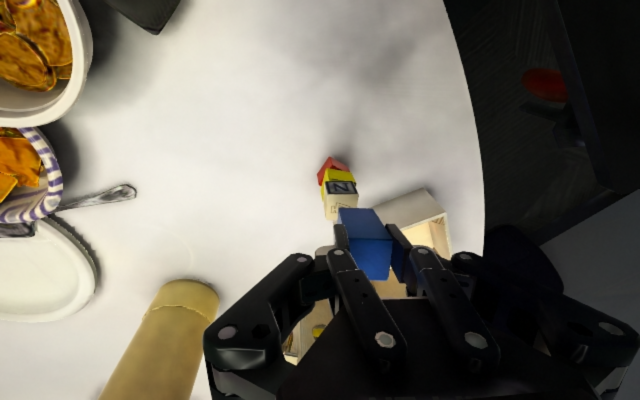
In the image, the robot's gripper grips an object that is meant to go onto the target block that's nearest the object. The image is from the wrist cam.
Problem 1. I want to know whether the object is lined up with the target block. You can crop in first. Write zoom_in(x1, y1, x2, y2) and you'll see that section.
zoom_in(290, 140, 450, 300)
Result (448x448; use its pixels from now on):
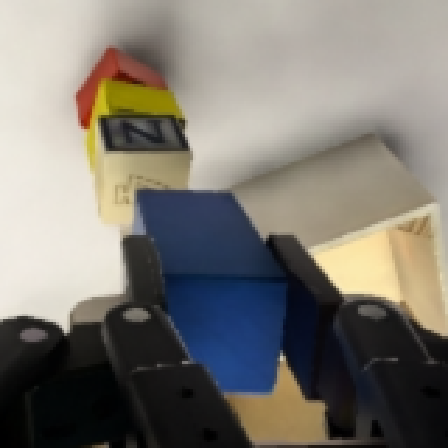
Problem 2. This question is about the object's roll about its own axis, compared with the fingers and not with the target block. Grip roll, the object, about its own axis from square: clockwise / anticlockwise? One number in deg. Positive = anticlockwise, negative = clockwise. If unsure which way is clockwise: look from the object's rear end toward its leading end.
-3
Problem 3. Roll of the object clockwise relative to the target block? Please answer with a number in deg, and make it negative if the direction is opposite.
1
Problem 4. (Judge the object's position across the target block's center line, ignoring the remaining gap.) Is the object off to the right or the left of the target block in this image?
The right
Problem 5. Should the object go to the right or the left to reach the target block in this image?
The left
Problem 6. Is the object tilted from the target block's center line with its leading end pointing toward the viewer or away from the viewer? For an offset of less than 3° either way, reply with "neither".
Away
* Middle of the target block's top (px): [146, 189]
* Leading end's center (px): [180, 235]
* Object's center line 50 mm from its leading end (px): [211, 318]
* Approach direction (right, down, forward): [-0.09, -0.50, 0.86]
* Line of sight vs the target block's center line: 34°
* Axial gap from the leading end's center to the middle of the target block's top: 32.7 mm
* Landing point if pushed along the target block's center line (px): [160, 179]
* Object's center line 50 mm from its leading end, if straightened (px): [223, 358]
